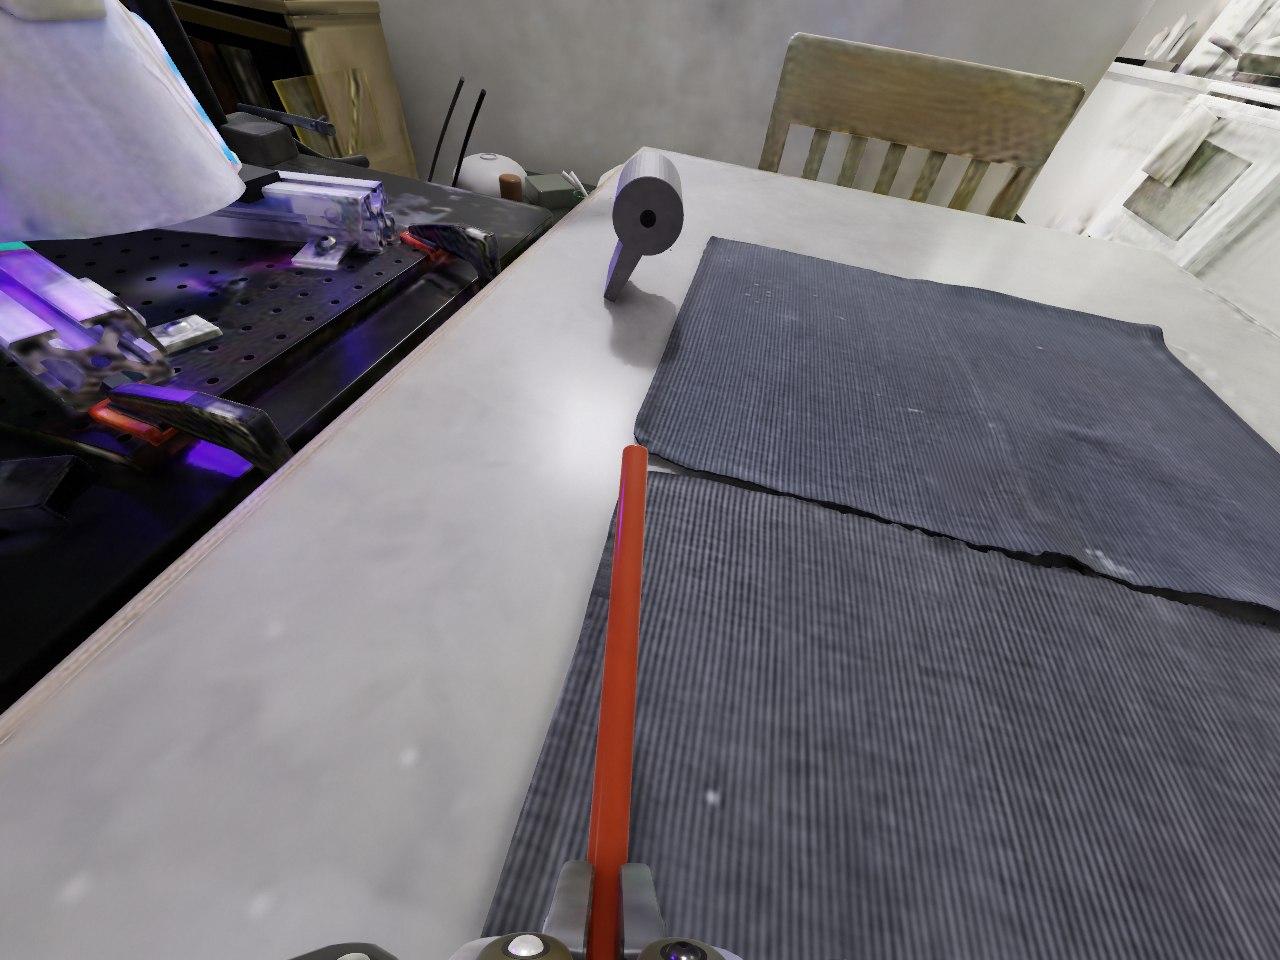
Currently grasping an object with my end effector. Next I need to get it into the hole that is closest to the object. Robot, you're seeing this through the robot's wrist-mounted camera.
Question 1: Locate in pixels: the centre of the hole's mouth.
(647, 218)

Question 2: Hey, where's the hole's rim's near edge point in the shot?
(648, 209)

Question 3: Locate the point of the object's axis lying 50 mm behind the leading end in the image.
(624, 604)

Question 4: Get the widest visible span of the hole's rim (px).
18 px

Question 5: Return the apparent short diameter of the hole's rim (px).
16 px

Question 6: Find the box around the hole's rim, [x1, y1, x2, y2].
[639, 209, 656, 227]

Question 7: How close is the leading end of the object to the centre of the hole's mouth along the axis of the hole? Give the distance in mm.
229 mm

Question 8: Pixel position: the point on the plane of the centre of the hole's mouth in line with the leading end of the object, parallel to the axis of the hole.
(648, 208)

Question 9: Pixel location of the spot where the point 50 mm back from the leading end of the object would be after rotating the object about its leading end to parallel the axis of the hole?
(627, 593)

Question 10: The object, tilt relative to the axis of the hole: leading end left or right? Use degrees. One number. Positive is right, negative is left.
+1

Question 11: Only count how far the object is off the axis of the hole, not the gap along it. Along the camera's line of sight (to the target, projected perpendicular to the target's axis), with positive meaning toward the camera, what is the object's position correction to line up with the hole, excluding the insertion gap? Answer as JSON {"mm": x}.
{"mm": -6}

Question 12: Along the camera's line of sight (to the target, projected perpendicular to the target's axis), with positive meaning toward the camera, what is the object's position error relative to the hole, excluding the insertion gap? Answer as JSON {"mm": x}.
{"mm": 6}

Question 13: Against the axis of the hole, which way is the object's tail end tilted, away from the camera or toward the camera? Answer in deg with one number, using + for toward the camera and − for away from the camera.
-10

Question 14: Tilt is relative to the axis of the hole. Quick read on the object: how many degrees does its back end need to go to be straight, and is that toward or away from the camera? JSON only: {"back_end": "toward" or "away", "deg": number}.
{"back_end": "toward", "deg": 10}
